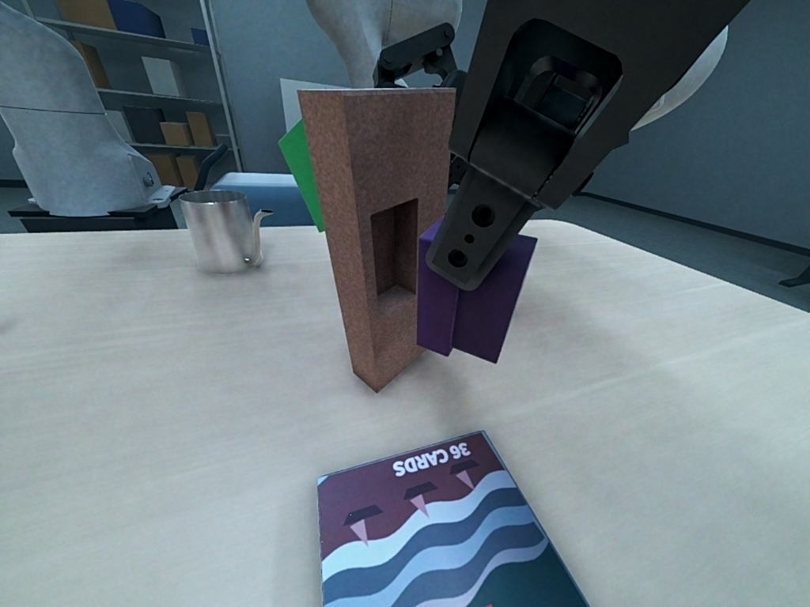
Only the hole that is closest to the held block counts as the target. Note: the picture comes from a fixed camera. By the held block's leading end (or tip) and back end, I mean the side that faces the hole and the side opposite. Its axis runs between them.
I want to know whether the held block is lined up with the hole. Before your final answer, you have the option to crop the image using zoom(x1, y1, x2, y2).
zoom(350, 150, 600, 400)
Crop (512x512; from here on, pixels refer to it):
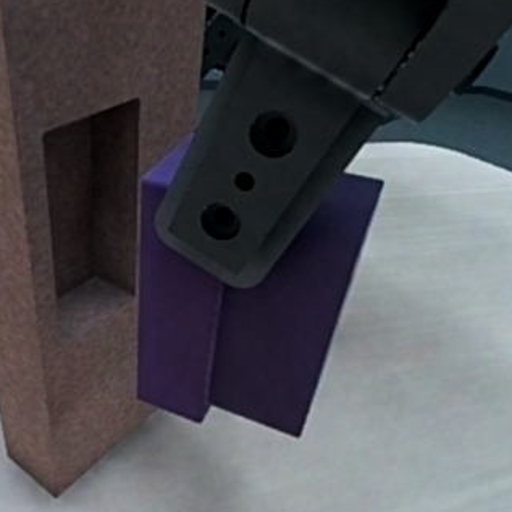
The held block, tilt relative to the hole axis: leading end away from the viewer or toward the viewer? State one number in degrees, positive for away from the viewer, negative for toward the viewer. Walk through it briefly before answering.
If it were straight, the held block would be seen about 61° from end-on
It's seen about 72° from end-on
Its back end leans 72 - 61 = 11° away from the viewer, so its leading end points toward the viewer
Final answer: -11
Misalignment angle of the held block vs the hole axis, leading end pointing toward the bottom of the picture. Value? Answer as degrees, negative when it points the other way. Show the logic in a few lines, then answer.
Leading end at (167, 270)
30 mm back along its center line: (290, 306)
If it were straight, that would be at (277, 323)
The difference has a component of 20.9 px toward the top of the picture
At about 4.62 px/mm, that's 20.9 / 4.62 = 4.5 mm
Its back end leans asin(4.5 / 30) = 9° that way, so its leading end points toward the bottom of the picture
Final answer: 9
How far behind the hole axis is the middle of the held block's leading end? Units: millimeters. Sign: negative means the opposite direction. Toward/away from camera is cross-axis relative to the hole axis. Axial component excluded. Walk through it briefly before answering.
Leading end at (167, 270), hole at (97, 231)
Gap along the axis ≈ 25.6 mm
Pushed straight in, it lands at (91, 234)
Its miss has a component of 4.1 px toward the viewer
Scale that way ≈ 2.28 px/mm
Offset = 4.1 / 2.28 = 1.8 mm
Final answer: -1.8
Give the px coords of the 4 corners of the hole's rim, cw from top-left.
(41, 132), (140, 96), (135, 297), (60, 349)
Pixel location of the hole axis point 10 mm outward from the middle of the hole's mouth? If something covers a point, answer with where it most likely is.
(125, 244)
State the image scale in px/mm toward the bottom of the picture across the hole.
3.7
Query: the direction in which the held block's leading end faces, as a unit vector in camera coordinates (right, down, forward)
[-0.88, -0.30, 0.38]
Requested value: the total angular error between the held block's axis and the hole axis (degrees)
14°
